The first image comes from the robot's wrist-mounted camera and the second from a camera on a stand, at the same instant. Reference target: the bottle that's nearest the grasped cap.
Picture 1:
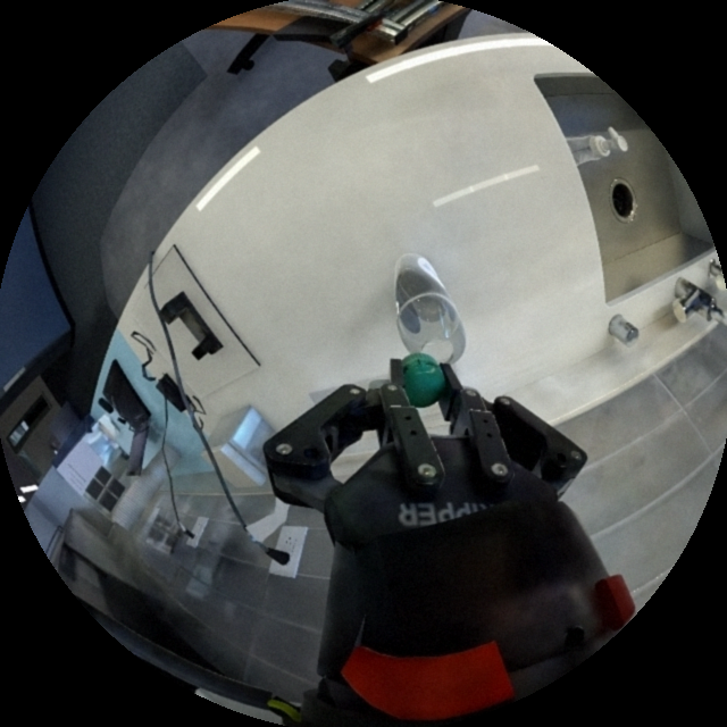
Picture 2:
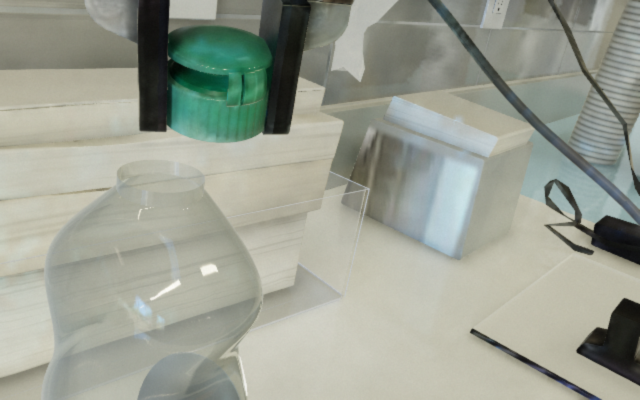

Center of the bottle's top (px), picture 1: (436, 350)
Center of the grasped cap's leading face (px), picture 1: (417, 373)
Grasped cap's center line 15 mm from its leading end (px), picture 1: (421, 383)
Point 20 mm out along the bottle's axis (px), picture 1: (440, 366)
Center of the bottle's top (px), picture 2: (160, 189)
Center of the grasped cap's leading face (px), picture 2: (214, 114)
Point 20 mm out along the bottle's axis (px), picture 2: (165, 119)
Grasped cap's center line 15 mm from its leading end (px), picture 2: (218, 65)
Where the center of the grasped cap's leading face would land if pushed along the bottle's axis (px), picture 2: (208, 181)
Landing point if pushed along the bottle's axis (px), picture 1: (416, 357)

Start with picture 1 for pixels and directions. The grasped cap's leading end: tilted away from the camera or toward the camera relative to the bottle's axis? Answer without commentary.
Away

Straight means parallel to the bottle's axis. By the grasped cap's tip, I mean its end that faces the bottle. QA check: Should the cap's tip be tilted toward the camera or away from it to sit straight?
The tip should be tilted 11° toward the camera.

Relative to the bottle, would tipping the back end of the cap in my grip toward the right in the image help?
No

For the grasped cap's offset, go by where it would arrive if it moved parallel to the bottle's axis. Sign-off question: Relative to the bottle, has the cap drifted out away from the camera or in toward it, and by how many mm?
Out away from the camera, 2.6 mm

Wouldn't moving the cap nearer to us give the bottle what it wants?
Yes

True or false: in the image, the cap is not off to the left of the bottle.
False

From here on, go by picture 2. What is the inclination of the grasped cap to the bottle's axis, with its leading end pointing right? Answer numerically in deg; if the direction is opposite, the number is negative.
2

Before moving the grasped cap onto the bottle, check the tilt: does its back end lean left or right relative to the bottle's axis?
Left
